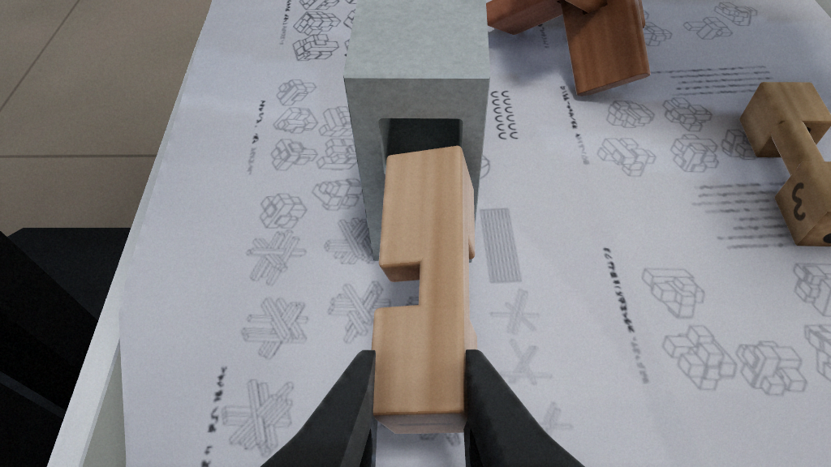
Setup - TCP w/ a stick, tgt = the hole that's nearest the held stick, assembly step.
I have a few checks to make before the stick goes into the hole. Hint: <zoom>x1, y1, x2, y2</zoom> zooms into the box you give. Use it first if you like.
<zoom>200, 10, 650, 460</zoom>
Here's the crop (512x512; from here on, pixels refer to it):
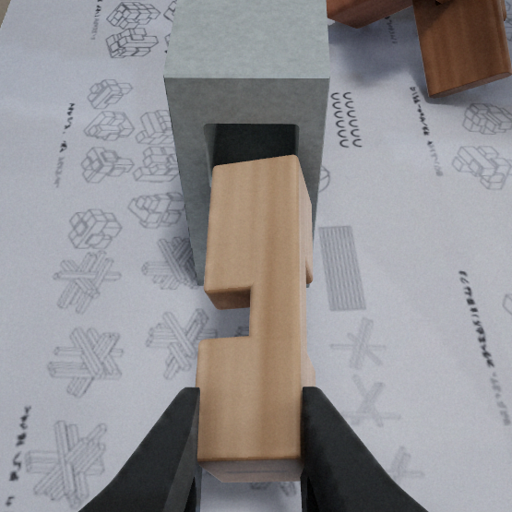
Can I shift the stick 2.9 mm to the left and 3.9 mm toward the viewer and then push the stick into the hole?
Not yet. Tilt the stick's tail end 5° toward the viewer, pivoting on its leading end. Twist it 13° clockwise, as seen from its tail end. Then make that move, and push it straight in.
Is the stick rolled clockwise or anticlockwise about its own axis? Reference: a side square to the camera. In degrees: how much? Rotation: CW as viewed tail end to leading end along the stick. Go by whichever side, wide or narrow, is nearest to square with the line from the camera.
14° anticlockwise
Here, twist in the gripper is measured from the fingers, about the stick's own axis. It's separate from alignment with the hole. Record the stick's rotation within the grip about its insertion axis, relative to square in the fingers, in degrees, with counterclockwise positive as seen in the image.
+14°
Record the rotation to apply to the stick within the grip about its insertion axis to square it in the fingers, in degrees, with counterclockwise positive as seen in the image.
-14°
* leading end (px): (263, 184)
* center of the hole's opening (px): (251, 158)
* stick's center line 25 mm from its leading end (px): (261, 282)
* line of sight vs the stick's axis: 52°
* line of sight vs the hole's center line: 45°
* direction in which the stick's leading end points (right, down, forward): [0.04, -0.85, 0.52]
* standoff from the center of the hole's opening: 4.0 mm
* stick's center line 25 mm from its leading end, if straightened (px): (260, 276)
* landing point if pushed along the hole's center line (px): (264, 171)
